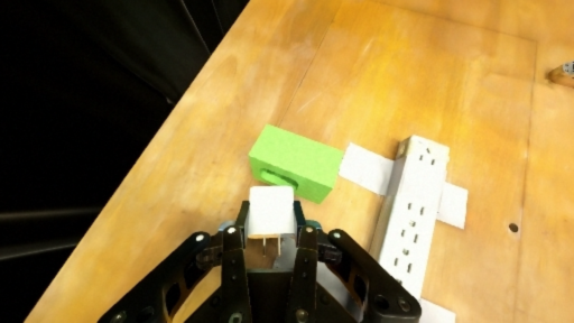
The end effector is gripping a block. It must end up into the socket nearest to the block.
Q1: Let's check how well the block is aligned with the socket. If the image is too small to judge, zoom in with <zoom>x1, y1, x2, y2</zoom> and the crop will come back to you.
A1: <zoom>190, 150, 340, 300</zoom>
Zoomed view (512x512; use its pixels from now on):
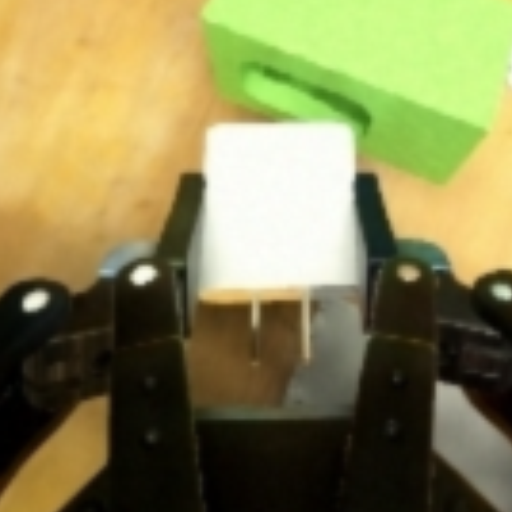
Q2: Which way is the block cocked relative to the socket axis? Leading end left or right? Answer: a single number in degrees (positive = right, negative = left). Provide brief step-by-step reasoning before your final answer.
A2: Leading end at (280, 139)
50 mm back along its center line: (280, 330)
If it were straight, that would be at (198, 314)
The difference has a component of 81.2 px right
At about 3.98 px/mm, that's 81.2 / 3.98 = 20.4 mm
Its rear end leans asin(20.4 / 50) = 24° that way, so its leading end points left
=> -24
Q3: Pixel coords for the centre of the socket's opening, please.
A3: (303, 101)
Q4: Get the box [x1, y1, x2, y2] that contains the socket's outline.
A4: [239, 61, 371, 137]
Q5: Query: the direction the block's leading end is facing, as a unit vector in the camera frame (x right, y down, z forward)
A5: [-0.04, -0.87, 0.48]
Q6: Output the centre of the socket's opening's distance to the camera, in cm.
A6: 18.6 cm
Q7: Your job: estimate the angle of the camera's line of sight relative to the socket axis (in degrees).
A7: 68
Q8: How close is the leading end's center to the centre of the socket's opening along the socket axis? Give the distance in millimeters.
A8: 13.9 mm
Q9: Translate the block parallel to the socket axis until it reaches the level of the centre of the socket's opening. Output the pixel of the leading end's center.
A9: (298, 98)
